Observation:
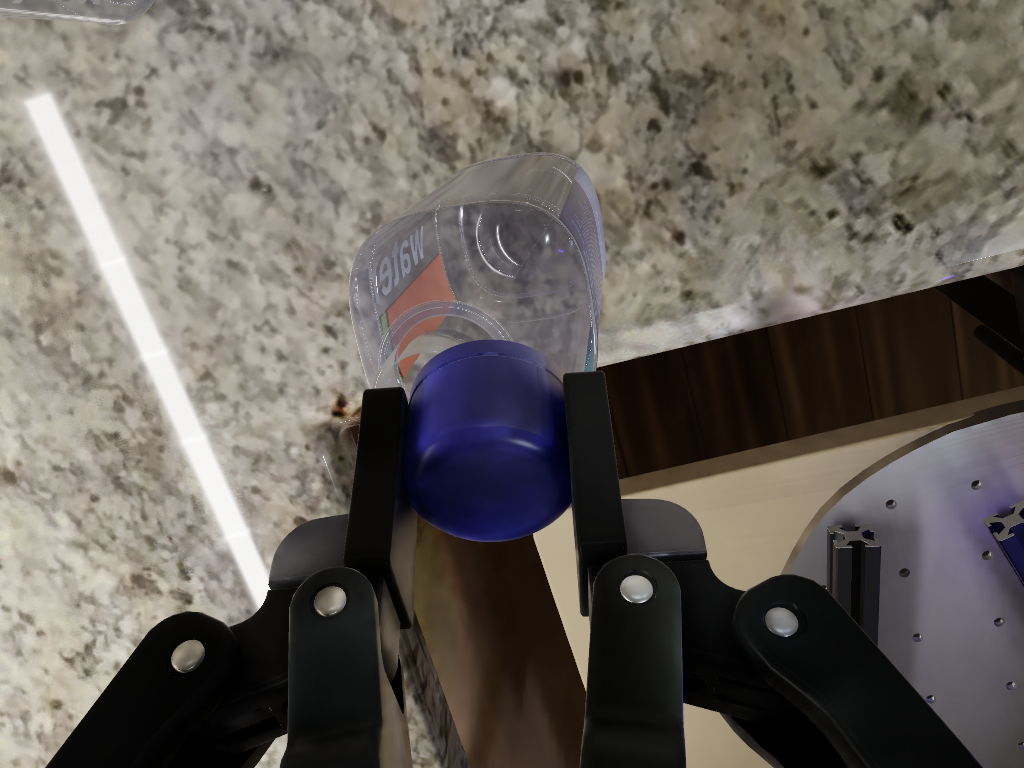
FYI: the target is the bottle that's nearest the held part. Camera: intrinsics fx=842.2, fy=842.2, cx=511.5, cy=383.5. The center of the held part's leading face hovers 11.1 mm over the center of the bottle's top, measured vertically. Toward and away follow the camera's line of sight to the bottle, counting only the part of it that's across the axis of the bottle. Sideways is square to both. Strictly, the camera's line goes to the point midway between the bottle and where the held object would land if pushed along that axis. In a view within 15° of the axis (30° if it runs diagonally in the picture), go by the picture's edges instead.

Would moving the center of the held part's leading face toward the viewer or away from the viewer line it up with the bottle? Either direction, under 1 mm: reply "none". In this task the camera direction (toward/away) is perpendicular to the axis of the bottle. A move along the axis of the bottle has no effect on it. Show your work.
Leading end at [490, 402], bottle at [431, 402]
Gap along the axis ≈ 11.1 mm
Pushed straight on, it lands at [498, 381]
Its miss has a component of 48.2 px toward the viewer
Scale that way ≈ 4.46 px/mm
Offset = 48.2 / 4.46 = 10.8 mm
So: Away
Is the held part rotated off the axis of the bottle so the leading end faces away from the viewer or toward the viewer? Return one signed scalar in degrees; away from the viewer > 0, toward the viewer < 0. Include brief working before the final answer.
Leading end at [490, 402]
20 mm back along its center line: [491, 480]
If it were straight, that would be at [473, 447]
The difference has a component of 26.0 px away from the viewer
At about 5.2 px/mm, that's 26.0 / 5.2 = 5.0 mm
Its back end leans asin(5.0 / 20) = 14° that way, so its leading end points toward the viewer
So: -14
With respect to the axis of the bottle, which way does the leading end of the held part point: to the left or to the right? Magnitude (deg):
15° left
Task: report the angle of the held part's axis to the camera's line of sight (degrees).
42
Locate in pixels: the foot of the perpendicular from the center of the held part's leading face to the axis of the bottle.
[418, 424]
